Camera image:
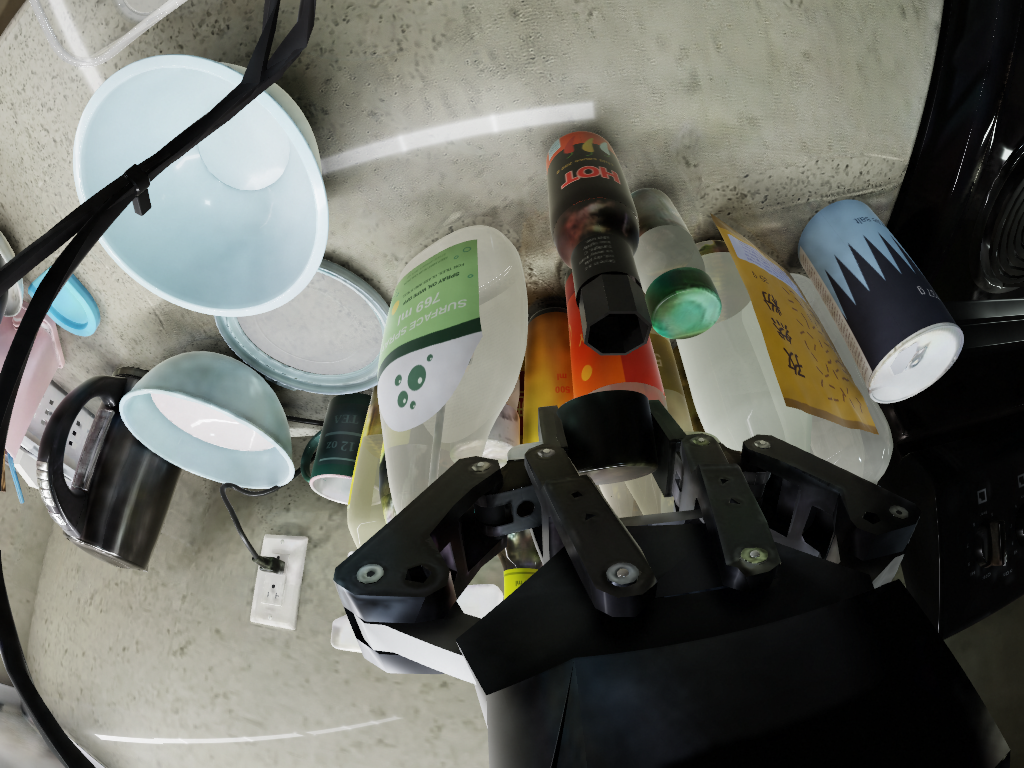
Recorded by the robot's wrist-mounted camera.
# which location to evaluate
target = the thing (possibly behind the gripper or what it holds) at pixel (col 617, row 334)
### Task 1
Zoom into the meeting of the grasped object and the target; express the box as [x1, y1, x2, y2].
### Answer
[480, 270, 720, 510]
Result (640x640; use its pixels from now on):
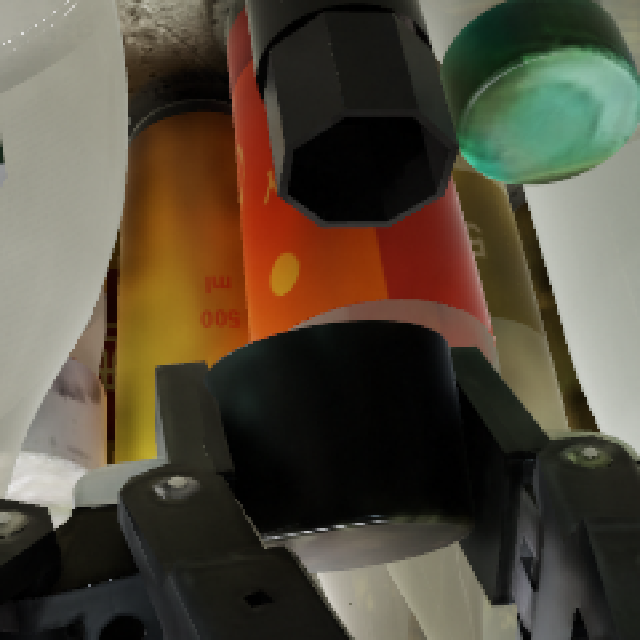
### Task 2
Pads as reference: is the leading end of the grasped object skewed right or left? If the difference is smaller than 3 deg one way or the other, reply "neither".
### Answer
neither
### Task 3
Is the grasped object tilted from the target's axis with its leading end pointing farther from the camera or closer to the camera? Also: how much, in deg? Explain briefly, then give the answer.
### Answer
Leading end at (326, 367)
20 mm back along its center line: (345, 509)
If it were straight, that would be at (342, 499)
The difference has a component of 14.8 px farther from the camera
At about 3.28 px/mm, that's 14.8 / 3.28 = 4.5 mm
Its back end leans asin(4.5 / 20) = 13° that way, so its leading end points closer to the camera
So: closer, 13 deg
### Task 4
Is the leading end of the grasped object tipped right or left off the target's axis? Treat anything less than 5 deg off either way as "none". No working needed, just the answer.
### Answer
none
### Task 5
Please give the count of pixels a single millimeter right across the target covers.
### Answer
6.5
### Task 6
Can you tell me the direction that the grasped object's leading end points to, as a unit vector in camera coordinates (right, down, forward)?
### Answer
[-0.06, -0.92, 0.39]
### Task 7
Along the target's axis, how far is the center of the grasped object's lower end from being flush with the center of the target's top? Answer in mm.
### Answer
33.6 mm
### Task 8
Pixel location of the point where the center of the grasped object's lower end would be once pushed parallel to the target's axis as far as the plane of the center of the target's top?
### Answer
(299, 181)
